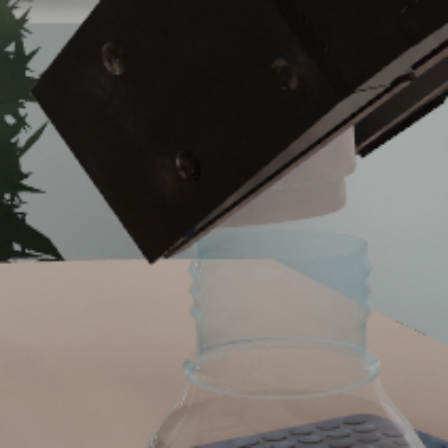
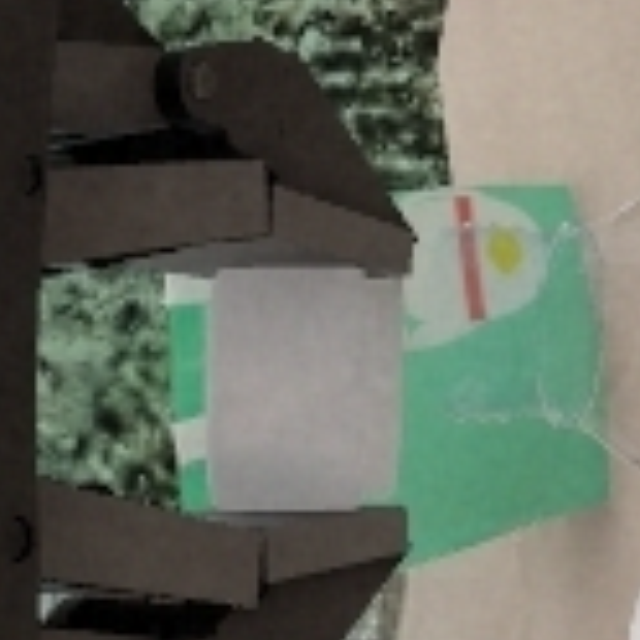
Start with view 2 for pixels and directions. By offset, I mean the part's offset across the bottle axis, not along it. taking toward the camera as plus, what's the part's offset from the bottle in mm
-2.2 mm
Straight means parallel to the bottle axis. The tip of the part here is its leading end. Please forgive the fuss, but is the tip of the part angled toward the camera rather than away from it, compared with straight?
Yes
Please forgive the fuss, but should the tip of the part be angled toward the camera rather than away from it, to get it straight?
No
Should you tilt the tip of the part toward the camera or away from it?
away
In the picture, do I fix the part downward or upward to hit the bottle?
Fix it upward in the picture.
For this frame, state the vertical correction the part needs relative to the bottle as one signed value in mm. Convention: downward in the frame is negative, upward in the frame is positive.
+9.1 mm
